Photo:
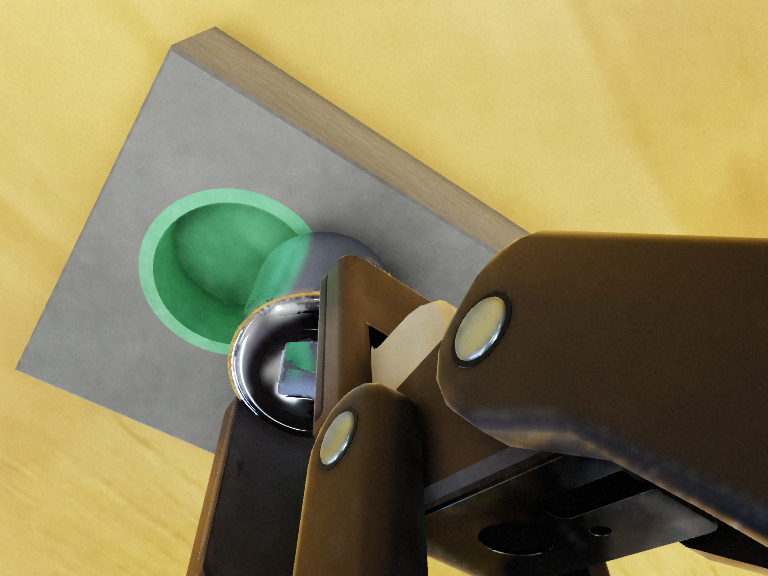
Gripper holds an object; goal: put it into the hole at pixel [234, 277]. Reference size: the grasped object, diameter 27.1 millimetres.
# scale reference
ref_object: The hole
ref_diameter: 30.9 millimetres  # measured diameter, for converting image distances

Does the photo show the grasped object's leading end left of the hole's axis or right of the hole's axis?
right

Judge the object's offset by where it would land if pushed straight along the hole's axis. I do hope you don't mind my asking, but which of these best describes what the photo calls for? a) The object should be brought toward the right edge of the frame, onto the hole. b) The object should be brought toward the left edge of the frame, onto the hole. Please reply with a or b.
b

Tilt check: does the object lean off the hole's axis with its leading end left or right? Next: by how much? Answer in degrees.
2.7 degrees right

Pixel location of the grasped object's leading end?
(325, 294)

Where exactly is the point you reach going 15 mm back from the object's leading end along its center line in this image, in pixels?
(319, 333)

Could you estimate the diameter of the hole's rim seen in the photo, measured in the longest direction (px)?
163

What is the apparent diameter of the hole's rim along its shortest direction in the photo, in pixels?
140

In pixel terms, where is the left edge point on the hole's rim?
(153, 262)

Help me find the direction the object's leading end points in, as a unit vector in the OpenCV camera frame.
[-0.02, -0.44, 0.90]

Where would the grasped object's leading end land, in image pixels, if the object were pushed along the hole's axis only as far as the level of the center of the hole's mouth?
(325, 292)

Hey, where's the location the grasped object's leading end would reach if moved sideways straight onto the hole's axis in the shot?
(234, 280)

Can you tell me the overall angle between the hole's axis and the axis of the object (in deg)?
2.8
